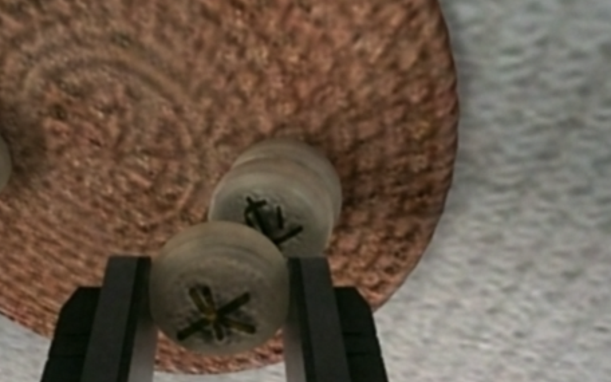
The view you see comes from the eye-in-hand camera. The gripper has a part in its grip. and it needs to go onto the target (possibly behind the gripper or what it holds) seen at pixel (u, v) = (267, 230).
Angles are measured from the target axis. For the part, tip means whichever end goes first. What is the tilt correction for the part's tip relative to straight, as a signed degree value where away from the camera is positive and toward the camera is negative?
-13°
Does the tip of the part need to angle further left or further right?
Further right
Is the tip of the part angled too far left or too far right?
Too far left
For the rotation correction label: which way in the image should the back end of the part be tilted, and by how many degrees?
Left, 10°
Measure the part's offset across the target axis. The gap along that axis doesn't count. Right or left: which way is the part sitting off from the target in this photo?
left
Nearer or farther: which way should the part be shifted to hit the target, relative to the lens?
Nearer
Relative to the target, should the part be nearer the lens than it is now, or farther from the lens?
Nearer
